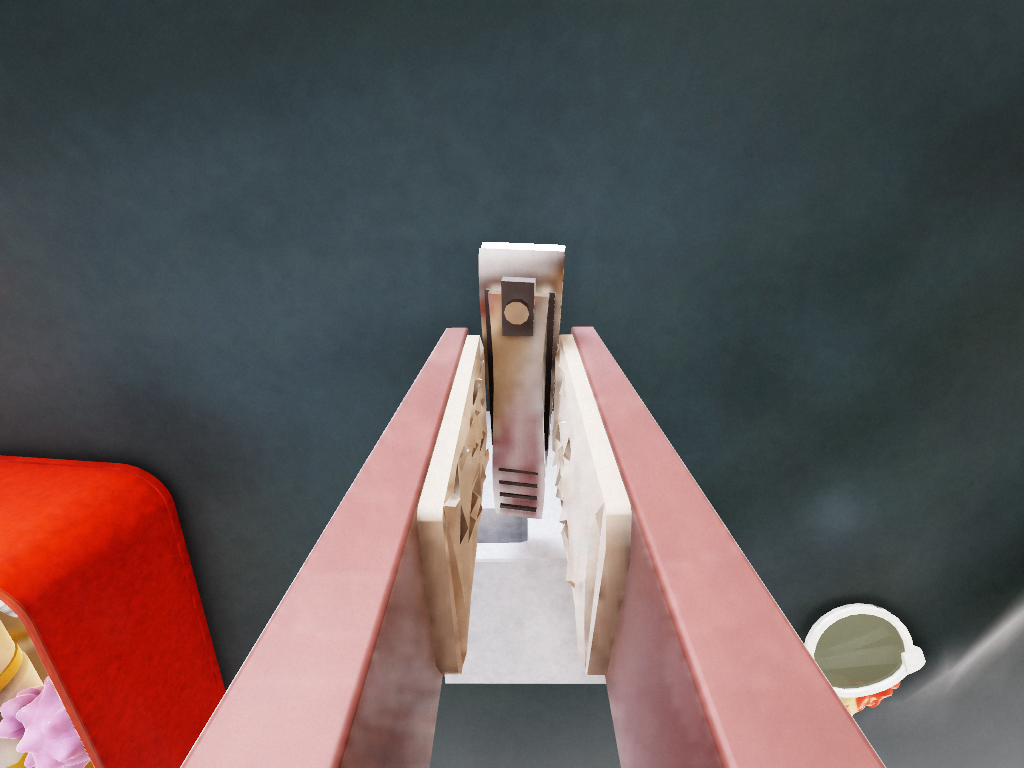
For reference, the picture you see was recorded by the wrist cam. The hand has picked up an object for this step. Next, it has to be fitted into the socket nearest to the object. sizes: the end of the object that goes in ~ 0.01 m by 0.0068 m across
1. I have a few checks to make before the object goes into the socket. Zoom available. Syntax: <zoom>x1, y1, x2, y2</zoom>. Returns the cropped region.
<zoom>370, 310, 700, 640</zoom>
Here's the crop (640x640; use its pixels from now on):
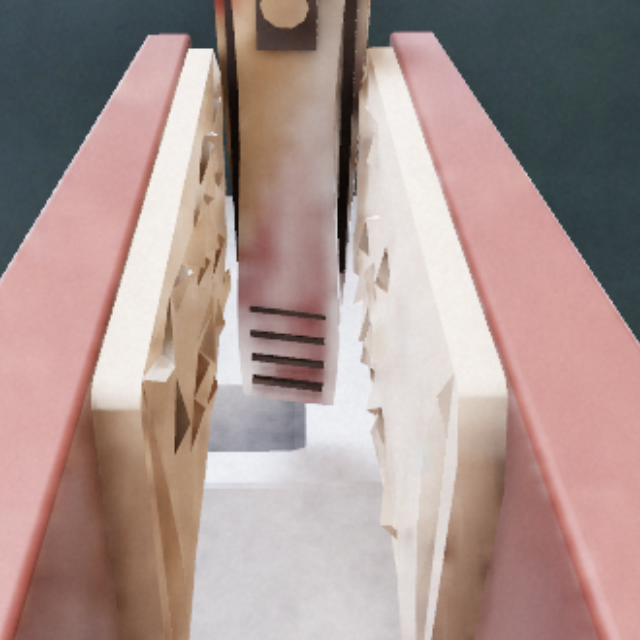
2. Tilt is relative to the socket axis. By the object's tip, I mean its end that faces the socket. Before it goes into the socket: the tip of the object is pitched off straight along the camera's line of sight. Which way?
Away from the lens
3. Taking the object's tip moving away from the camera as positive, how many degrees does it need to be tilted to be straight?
-15°
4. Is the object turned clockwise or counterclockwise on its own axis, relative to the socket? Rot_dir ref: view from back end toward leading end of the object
Clockwise
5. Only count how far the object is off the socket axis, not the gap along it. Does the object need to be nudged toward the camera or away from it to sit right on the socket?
Away from it
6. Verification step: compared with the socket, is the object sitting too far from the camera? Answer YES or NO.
NO
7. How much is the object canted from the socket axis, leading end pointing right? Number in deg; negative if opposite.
0
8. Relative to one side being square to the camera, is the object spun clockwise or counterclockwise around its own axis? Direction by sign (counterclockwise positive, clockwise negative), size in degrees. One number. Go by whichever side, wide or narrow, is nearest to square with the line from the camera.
-8
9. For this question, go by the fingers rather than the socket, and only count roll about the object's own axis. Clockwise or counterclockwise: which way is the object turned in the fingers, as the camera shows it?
clockwise
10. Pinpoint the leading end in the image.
(292, 383)
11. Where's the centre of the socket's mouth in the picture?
(244, 416)
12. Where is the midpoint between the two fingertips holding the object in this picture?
(290, 164)
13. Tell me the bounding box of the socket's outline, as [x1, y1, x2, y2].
[175, 384, 307, 452]
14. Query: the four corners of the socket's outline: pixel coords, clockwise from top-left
(187, 384), (305, 384), (307, 451), (175, 452)
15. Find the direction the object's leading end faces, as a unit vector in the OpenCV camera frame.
[0.01, 0.80, 0.60]
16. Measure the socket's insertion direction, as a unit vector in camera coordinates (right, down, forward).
[0.01, 0.93, 0.37]
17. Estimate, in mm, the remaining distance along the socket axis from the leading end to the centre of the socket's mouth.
11 mm
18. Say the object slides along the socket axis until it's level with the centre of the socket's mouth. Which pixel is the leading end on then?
(292, 463)
